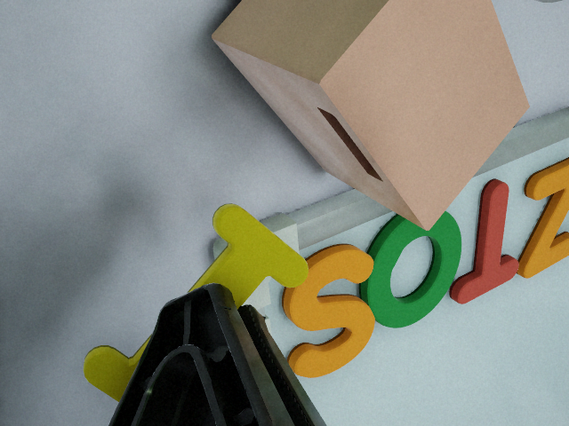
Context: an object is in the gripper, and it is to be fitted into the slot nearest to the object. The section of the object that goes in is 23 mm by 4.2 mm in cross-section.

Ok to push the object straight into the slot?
Not yet. Twist the object 27° clockwise, as seen from its back end. Shift the object 0.9 mm to the right. Then push it straight in.
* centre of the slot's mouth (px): (352, 146)
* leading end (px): (274, 232)
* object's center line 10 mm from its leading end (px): (242, 271)
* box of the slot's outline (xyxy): [316, 106, 384, 182]
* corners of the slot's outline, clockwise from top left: (316, 106), (333, 114), (384, 182), (368, 173)
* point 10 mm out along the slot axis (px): (321, 184)
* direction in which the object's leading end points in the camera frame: [0.64, -0.76, 0.07]
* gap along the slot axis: 23.7 mm
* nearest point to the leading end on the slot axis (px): (277, 235)
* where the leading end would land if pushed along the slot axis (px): (348, 144)
